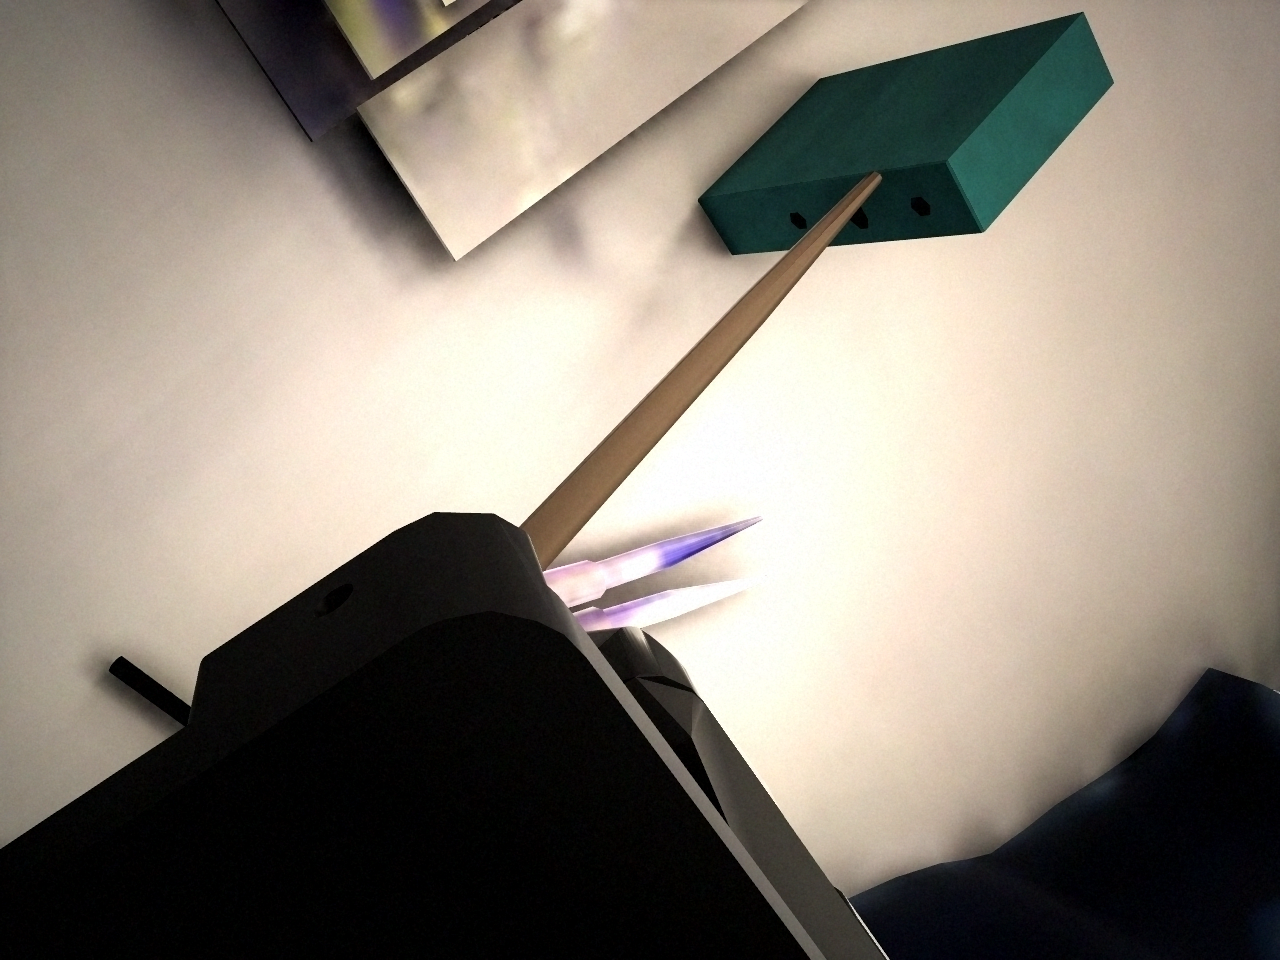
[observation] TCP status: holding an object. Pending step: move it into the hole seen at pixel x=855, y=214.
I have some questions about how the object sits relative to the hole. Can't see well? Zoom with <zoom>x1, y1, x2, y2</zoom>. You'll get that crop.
<zoom>750, 0, 1060, 310</zoom>
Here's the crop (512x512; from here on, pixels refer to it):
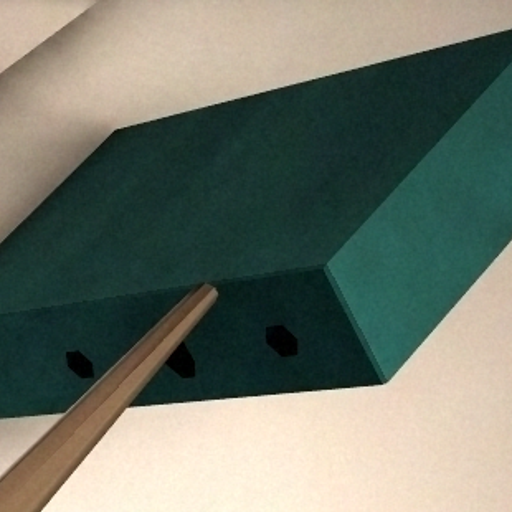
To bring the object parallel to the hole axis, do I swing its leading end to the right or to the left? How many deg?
0.5 degrees right
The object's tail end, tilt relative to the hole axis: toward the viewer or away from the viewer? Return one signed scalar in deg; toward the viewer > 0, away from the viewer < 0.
1.1
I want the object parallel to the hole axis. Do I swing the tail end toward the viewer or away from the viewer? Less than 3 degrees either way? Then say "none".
none
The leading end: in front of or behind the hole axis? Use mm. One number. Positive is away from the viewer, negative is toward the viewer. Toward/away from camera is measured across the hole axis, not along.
-23
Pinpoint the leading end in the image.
(206, 292)
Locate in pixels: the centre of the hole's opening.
(175, 353)
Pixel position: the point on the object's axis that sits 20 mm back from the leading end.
(94, 414)
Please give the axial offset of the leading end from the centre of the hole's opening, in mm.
9
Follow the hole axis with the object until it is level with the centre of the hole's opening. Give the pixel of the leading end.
(253, 242)
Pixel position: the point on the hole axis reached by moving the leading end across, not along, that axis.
(131, 400)
